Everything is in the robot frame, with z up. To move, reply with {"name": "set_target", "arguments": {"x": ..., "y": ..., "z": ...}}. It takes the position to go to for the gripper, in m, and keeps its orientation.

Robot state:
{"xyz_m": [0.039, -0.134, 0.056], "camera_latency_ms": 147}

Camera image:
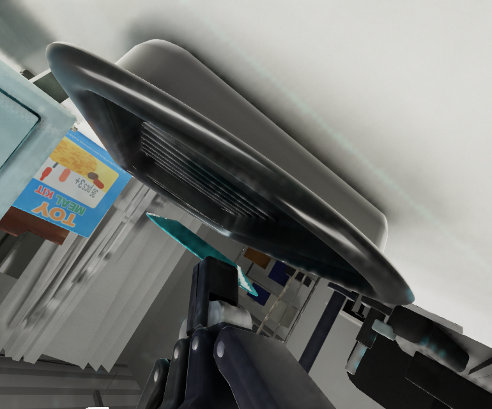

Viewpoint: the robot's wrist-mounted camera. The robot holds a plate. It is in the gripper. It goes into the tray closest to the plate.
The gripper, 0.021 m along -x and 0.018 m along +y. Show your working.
Now at [0.039, -0.134, 0.056]
Move by [-0.021, 0.018, 0.000]
x: 0.039 - 0.021 = 0.018
y: -0.134 + 0.018 = -0.116
z: 0.056 + 0.000 = 0.056
=> {"name": "set_target", "arguments": {"x": 0.018, "y": -0.116, "z": 0.056}}
